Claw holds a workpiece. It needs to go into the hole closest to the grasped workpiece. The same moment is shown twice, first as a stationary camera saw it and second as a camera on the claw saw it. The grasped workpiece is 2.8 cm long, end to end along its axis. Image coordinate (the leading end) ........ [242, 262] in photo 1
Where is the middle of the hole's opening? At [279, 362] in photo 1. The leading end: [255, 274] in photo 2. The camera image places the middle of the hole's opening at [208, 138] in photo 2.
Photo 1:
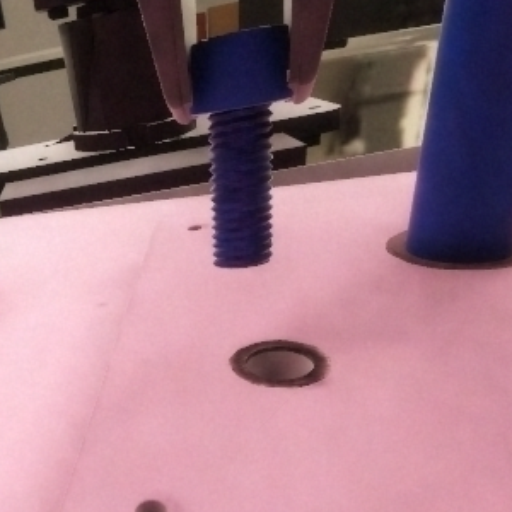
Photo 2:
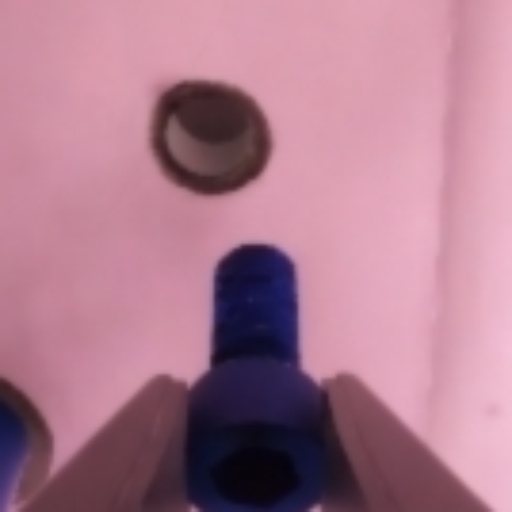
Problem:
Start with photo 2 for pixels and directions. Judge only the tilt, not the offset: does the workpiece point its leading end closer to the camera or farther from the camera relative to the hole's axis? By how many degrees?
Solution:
closer, 8°
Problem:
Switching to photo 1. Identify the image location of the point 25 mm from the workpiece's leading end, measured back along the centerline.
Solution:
[238, 64]
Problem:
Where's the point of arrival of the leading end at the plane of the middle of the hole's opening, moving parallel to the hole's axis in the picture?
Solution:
[242, 329]
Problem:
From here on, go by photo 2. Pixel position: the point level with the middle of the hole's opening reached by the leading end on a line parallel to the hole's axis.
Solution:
[257, 226]
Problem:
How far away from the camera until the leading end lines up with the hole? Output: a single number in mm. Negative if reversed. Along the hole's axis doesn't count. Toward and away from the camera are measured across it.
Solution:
-9.3
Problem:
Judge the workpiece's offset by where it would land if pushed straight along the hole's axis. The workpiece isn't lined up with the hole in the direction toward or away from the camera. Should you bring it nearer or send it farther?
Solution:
Nearer
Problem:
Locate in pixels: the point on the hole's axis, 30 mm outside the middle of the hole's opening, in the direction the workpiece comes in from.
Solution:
[187, 275]
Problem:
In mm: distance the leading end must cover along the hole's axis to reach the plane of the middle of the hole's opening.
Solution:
11.0 mm
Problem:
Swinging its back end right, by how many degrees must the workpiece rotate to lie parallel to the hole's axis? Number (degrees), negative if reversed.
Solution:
-2
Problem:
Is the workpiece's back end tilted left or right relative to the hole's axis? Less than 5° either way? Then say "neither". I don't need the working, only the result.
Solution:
neither
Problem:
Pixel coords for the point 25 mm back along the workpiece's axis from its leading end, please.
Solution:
[255, 452]
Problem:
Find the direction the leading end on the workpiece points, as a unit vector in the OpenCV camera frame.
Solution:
[-0.05, -0.64, 0.77]
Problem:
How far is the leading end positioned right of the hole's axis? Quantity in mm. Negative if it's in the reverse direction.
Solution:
+6.0
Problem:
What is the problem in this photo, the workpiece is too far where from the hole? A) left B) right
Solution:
B
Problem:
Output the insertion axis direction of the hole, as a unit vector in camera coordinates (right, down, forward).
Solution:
[-0.04, -0.52, 0.85]
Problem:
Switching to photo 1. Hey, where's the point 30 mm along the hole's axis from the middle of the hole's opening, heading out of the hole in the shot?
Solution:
[290, 127]
